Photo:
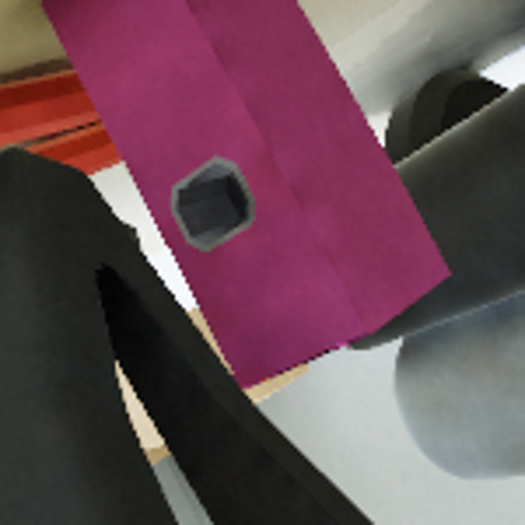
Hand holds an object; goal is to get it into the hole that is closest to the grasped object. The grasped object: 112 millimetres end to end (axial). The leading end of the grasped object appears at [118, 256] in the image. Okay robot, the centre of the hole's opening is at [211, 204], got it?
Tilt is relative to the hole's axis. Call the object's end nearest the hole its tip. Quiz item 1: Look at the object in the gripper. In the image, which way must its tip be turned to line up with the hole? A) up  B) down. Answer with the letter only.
A

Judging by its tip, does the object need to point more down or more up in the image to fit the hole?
up

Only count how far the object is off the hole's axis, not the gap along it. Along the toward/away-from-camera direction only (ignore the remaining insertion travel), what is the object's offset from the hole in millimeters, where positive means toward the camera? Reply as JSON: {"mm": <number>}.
{"mm": -1.7}

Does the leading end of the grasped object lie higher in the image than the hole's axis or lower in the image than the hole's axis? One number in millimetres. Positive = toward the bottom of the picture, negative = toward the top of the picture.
2.6

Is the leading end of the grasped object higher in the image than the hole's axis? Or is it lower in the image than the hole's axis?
Lower
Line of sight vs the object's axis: 39°
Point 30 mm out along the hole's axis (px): [67, 251]
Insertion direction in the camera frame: [0.65, -0.22, 0.73]
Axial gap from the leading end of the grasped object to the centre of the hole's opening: 20.3 mm
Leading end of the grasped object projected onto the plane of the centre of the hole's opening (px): [208, 224]
